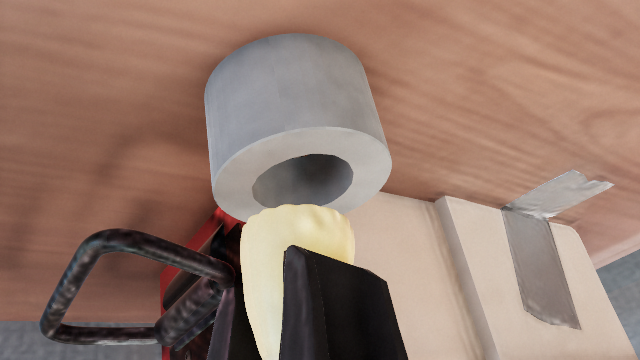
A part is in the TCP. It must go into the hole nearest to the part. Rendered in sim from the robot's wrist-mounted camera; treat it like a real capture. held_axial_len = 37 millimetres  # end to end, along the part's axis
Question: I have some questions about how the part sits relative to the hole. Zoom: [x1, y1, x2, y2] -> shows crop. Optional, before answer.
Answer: [170, 50, 400, 280]
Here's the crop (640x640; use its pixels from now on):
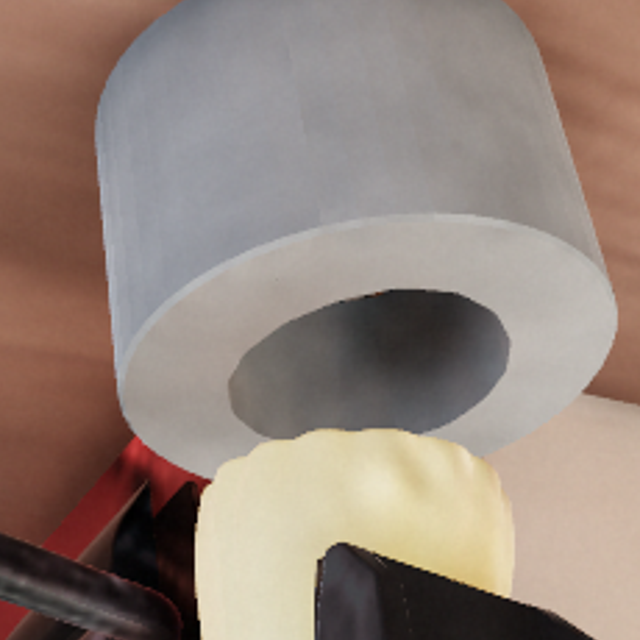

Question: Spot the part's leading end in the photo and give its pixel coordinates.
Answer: [360, 500]

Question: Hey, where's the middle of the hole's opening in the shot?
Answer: [373, 375]

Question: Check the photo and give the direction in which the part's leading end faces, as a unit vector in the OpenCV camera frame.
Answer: [0.01, -0.84, 0.54]

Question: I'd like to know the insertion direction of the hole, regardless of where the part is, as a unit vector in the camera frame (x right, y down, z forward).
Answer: [-0.18, -0.84, 0.52]

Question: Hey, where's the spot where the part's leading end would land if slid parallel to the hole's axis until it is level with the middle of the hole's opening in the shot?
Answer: [330, 335]

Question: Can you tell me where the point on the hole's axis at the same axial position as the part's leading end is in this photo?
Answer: [404, 533]

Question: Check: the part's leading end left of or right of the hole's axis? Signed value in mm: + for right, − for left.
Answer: -3.8

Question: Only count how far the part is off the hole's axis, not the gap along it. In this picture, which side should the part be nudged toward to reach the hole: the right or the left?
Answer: It should be nudged toward the right.

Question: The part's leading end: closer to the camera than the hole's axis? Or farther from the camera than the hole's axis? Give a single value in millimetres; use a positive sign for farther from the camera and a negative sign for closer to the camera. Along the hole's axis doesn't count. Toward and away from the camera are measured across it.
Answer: -9.7

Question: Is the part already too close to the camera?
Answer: Yes

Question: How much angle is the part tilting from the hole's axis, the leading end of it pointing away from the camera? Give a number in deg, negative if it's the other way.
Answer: 2.0

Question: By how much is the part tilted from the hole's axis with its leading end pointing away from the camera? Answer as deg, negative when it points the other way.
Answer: 2.0

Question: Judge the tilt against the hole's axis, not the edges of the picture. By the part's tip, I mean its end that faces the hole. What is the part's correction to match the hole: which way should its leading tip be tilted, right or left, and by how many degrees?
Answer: Left, 11.1 degrees

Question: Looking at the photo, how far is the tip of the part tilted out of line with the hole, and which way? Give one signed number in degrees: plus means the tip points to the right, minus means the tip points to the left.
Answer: 11.1°

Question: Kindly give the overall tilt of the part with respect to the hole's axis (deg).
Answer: 11.3
